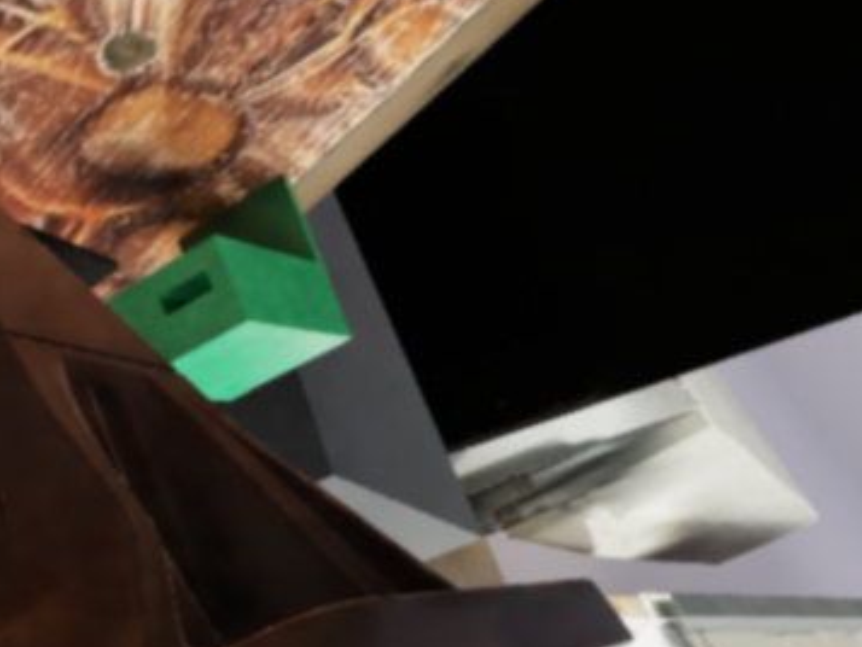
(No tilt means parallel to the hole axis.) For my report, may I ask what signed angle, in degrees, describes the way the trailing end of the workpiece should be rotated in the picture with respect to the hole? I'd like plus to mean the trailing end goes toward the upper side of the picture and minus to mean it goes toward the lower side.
-7°

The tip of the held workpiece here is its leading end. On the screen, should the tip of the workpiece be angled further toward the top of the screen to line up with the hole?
Yes

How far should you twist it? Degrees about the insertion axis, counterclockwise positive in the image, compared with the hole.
-8

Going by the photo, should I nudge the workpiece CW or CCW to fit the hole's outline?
Nudge it 8° CW.

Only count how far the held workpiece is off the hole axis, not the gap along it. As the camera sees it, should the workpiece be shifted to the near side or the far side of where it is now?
the far side

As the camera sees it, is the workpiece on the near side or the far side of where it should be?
the near side

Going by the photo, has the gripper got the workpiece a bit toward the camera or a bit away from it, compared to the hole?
A bit toward the camera, 1.5 mm.
